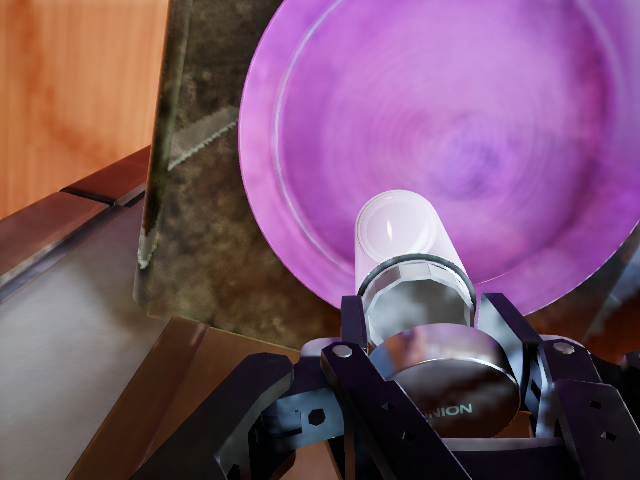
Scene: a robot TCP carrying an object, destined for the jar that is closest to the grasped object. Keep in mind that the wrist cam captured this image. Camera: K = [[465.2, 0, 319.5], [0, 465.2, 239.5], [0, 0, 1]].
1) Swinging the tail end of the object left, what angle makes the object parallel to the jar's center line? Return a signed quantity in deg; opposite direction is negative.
0
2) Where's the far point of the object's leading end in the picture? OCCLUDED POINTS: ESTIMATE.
[443, 416]
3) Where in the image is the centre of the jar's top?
[419, 323]
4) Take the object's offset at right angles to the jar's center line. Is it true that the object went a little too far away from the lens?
Yes
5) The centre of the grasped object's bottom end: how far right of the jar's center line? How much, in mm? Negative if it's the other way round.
0.6
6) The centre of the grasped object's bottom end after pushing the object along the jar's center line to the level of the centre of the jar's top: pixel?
[423, 334]
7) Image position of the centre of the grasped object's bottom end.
[433, 374]
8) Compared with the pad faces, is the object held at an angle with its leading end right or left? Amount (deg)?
0°
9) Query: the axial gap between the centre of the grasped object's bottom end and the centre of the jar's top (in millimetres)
21.1 mm
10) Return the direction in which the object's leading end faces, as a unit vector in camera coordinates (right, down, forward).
[0.00, -0.57, 0.82]
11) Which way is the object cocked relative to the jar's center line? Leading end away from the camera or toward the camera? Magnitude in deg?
Toward, 12°
